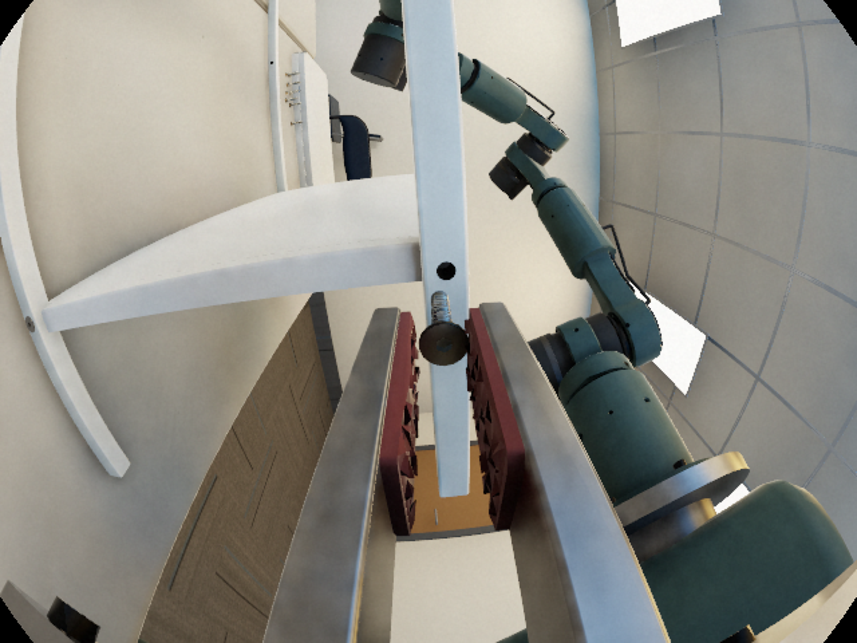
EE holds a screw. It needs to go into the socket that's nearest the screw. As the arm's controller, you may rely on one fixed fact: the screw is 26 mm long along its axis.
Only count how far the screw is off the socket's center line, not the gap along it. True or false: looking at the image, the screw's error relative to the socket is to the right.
False
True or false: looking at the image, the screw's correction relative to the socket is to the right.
True
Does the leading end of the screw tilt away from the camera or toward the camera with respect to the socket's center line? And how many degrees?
2° away
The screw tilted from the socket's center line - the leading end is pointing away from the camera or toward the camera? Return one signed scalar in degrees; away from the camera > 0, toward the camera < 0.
2
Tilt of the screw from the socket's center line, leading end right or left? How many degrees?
3° right
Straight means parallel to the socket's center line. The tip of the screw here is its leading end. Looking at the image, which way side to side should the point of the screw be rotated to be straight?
Left
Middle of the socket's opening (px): (446, 271)
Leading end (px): (439, 298)
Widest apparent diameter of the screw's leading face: 18 px
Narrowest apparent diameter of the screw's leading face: 16 px
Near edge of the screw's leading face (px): (437, 290)
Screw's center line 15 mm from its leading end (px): (441, 322)
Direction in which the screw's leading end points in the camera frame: [-0.01, -0.43, 0.90]
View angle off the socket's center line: 20°
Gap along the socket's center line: 21 mm
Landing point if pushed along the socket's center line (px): (433, 273)
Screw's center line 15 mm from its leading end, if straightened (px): (445, 323)
